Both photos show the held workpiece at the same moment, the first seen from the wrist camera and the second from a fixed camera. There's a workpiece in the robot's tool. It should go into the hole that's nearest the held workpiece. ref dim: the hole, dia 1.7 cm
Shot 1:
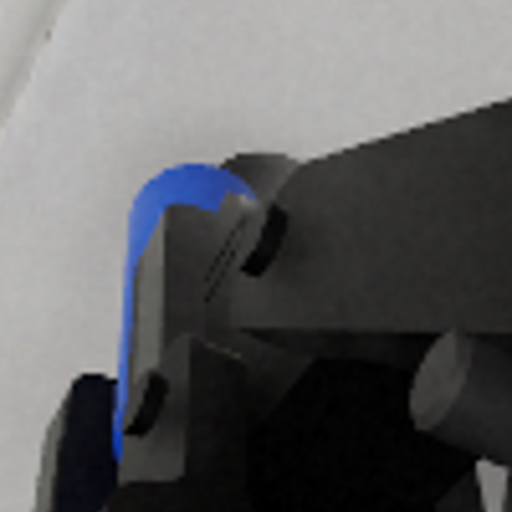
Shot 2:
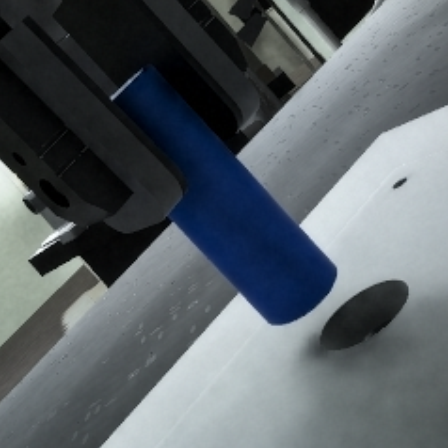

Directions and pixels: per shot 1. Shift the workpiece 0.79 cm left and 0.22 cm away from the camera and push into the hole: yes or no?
No. That move goes the wrong way. Tilt the workpiece's rear end 4° toward the camera, pivoting on its leading end. Move the workpiece 0.79 cm right and 0.22 cm away from the camera. Then guide it straight in.
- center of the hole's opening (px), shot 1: [261, 220]
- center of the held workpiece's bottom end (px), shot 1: [195, 224]
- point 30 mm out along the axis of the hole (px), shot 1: [269, 316]
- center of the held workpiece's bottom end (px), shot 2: [302, 295]
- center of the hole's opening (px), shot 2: [362, 313]
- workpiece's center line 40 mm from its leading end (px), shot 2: [151, 132]
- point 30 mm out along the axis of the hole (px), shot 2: [246, 181]
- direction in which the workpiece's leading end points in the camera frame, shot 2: [0.69, 0.72, 0.09]
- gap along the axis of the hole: 0.68 cm
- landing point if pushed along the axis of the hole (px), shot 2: [326, 323]
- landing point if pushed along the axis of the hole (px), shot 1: [195, 205]
